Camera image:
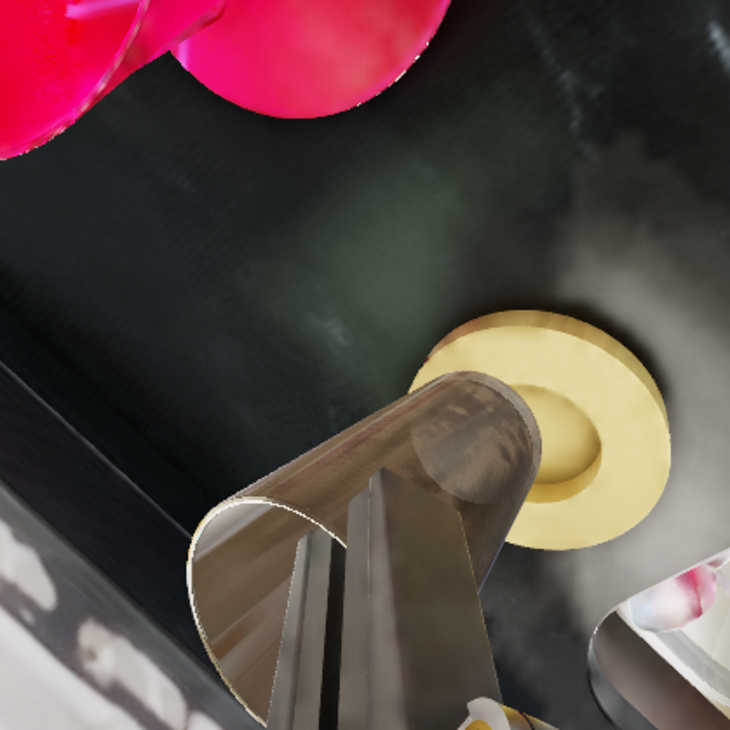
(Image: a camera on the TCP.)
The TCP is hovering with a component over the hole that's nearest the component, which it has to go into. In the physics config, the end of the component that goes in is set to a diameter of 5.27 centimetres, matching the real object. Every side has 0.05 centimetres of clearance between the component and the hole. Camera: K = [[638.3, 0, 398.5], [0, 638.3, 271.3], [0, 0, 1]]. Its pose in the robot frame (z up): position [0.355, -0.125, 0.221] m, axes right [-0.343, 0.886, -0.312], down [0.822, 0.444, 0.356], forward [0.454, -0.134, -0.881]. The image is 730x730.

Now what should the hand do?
Swing the component's tail end 12.2° right and 7.0° to the far side, pivoting on its leading end. Move the component 19.5 mm right and 3.8 mm to the far side. Then push it straight in.
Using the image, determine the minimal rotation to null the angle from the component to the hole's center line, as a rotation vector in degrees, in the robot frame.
[-13, 4, 0]
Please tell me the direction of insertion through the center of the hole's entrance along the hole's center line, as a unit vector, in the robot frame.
[0.00, 0.00, -1.00]
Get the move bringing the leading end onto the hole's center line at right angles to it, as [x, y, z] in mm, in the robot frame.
[-0.3, 19.8, 0.0]
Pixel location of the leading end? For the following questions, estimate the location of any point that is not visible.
(476, 434)
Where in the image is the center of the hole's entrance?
(528, 445)
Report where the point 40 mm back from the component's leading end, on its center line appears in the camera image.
(429, 484)
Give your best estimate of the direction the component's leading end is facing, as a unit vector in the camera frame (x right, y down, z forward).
[0.48, -0.18, 0.86]
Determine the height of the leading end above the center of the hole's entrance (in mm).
8.6 mm
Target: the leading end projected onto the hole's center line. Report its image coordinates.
(525, 459)
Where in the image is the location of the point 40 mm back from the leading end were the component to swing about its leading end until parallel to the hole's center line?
(451, 507)
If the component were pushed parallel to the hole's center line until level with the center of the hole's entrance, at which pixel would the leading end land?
(481, 421)
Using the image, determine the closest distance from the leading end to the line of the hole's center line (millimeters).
19.8 mm
